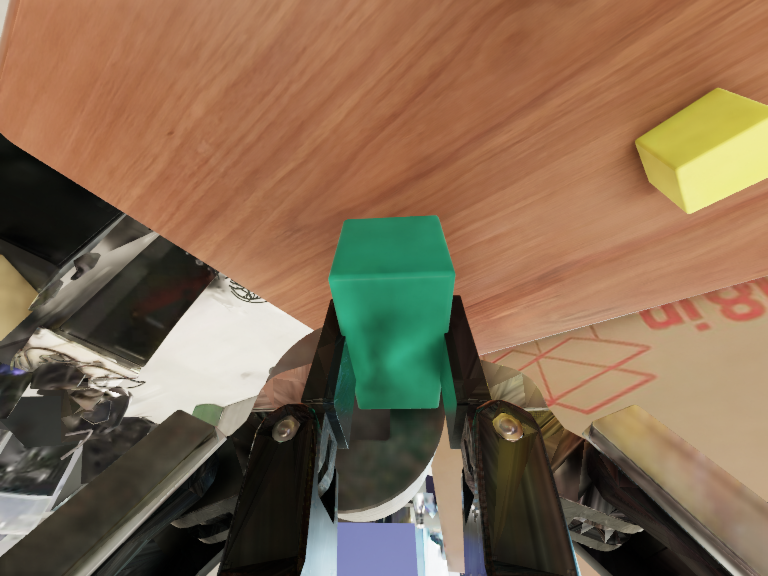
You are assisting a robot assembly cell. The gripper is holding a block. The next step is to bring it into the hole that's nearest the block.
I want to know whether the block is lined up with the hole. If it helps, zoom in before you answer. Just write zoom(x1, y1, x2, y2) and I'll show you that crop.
zoom(250, 170, 580, 500)
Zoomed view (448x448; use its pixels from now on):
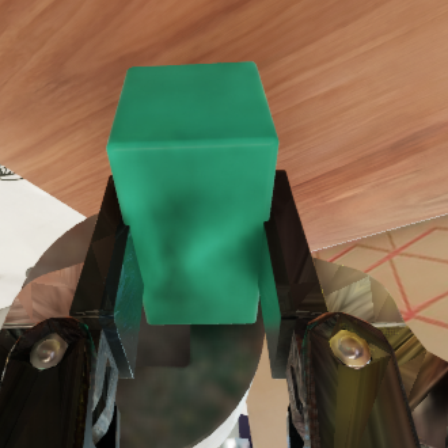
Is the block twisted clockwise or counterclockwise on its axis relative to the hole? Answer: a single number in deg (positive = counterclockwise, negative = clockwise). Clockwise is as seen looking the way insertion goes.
1
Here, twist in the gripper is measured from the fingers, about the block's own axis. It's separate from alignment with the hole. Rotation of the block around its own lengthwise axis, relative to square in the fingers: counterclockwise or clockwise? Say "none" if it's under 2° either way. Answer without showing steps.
none
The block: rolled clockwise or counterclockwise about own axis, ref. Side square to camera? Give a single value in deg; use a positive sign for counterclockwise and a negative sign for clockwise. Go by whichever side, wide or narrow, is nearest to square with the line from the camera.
-1
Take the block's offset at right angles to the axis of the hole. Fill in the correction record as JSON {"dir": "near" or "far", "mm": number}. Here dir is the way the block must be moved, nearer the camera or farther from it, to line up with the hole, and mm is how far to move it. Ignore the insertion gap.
{"dir": "near", "mm": 1.5}
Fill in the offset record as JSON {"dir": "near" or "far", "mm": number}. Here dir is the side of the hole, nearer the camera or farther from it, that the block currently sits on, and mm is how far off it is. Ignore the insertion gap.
{"dir": "far", "mm": 1.5}
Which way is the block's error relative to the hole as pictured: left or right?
Right
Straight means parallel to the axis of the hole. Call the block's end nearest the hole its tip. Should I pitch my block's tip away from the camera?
Yes.
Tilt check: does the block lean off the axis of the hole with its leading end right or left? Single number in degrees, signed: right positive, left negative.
-1
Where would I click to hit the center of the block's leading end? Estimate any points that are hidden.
(200, 276)
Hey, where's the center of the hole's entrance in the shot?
(137, 304)
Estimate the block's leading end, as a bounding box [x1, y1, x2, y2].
[146, 234, 256, 327]
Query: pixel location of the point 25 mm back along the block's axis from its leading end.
(197, 219)
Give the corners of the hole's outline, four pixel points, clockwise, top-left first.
(94, 254), (191, 254), (189, 367), (71, 365)
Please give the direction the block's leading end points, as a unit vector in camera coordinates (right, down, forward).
[0.06, 0.77, 0.64]
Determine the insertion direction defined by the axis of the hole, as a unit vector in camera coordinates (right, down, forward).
[0.05, 0.67, 0.74]
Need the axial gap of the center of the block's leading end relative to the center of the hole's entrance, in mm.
6.4
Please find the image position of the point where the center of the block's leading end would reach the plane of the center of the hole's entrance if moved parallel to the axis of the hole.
(200, 285)
